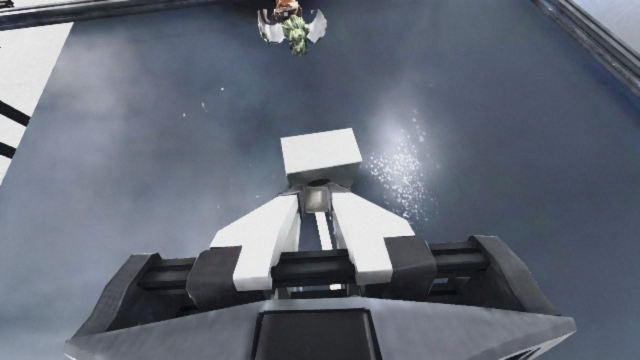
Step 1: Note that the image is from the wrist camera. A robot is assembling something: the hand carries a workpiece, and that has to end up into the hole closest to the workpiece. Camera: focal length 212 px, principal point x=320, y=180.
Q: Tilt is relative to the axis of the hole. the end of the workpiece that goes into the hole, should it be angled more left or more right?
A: left
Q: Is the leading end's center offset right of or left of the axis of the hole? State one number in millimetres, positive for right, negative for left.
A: -3
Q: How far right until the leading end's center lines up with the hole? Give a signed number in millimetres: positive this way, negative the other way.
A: 3
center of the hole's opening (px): x=318, y=182
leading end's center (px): x=315, y=187
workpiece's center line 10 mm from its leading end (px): x=316, y=200
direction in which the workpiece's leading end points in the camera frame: [-0.05, -0.91, 0.40]
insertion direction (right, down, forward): [-0.20, -0.89, 0.41]
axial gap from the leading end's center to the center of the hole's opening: 4 mm
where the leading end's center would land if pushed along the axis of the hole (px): x=314, y=183
